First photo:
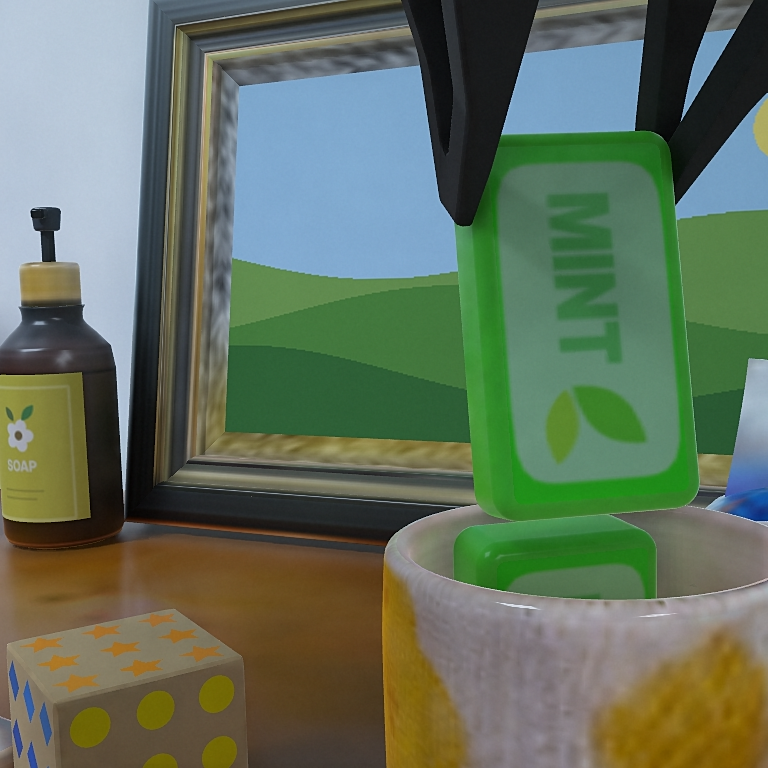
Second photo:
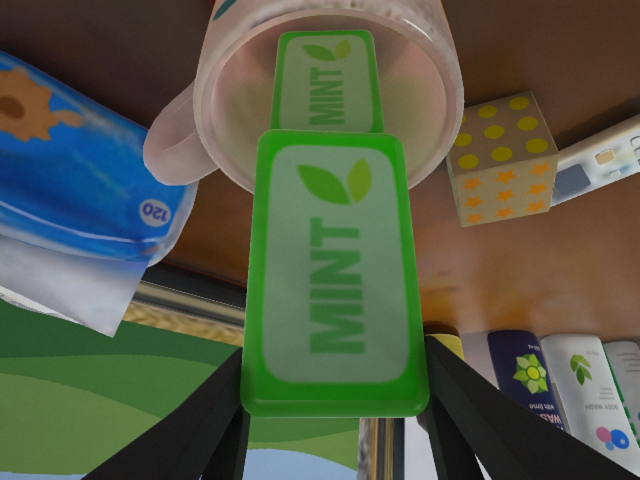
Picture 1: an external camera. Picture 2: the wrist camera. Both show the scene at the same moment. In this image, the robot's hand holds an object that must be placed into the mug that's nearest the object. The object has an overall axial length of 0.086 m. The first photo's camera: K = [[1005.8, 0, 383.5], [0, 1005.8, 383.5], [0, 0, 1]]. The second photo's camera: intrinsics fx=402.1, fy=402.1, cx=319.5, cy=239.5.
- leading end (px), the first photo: (586, 513)
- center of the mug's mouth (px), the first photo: (588, 539)
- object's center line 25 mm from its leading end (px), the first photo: (577, 403)
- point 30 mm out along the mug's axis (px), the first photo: (587, 409)
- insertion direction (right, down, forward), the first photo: [0.03, 0.99, 0.10]
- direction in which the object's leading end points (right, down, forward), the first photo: [0.07, 1.00, -0.06]
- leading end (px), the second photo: (329, 148)
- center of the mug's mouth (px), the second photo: (327, 135)
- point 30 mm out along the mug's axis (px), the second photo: (328, 201)
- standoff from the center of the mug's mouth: 6.3 mm
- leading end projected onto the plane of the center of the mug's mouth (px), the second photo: (328, 135)
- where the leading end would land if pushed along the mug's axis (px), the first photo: (586, 539)

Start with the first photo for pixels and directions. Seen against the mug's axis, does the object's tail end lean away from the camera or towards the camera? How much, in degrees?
8.7 deg away

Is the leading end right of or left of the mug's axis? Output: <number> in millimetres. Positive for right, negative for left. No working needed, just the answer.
-0.4

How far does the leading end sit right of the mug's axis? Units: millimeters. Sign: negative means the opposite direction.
-0.4

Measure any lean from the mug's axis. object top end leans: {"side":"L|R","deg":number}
{"side":"L","deg":4.3}

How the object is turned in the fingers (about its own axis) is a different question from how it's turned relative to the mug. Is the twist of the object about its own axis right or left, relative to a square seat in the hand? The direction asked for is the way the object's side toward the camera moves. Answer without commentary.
left
